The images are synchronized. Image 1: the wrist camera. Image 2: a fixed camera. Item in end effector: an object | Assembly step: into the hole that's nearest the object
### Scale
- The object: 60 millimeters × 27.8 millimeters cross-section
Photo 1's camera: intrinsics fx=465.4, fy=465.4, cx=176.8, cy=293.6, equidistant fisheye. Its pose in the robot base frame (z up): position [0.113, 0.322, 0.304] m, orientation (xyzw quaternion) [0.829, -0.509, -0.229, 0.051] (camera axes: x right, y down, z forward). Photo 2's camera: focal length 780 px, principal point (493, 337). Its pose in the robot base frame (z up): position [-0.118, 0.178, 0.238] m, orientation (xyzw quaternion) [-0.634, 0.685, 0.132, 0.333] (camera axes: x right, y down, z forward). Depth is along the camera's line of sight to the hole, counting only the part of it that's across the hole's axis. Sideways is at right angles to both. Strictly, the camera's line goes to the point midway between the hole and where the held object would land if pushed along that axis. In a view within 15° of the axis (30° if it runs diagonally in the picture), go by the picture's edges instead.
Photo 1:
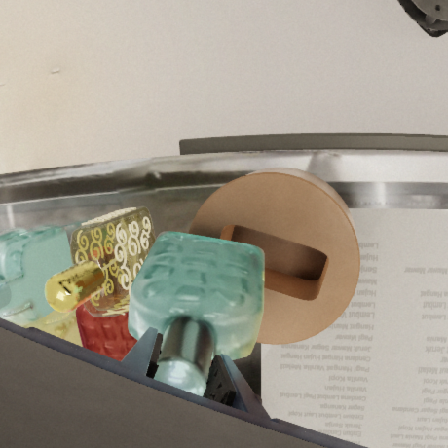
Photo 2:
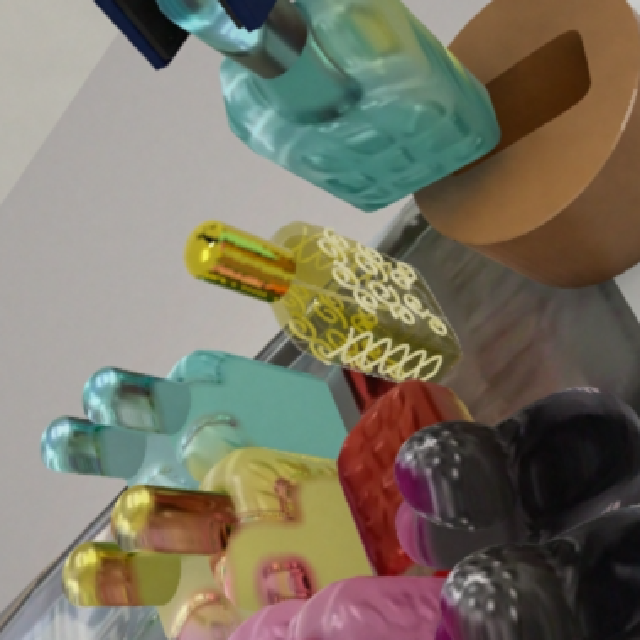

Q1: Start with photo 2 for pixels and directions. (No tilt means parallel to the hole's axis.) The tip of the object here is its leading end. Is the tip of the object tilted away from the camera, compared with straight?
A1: Yes
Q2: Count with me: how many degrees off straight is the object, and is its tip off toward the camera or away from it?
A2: 13 degrees, away from the camera.
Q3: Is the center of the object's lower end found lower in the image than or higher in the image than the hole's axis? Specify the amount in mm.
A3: lower, 30.0 mm
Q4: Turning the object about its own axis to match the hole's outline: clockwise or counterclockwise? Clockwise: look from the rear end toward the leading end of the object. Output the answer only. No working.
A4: clockwise
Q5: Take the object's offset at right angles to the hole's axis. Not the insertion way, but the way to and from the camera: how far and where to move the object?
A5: 14.6 mm closer to the camera
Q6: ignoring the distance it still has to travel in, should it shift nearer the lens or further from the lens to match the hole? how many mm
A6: nearer the lens, 14.6 mm
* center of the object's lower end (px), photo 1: (209, 258)
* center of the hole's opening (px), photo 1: (270, 262)
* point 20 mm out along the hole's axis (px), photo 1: (265, 272)
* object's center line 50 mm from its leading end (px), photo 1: (197, 304)
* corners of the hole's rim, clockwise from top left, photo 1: (224, 220), (332, 254), (315, 304), (211, 270)
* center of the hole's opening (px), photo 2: (510, 105)
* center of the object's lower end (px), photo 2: (424, 152)
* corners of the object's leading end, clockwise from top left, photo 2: (350, 156), (486, 81), (506, 147), (365, 219)
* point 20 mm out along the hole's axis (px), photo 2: (473, 77)
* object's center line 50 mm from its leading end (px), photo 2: (338, 88)
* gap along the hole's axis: 9.6 mm
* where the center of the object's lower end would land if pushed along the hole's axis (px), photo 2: (442, 163)
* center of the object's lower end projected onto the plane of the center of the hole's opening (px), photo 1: (213, 254)
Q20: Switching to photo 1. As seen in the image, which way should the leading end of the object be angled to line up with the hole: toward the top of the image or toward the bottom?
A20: bottom
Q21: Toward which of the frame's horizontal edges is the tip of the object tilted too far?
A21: Toward the top edge
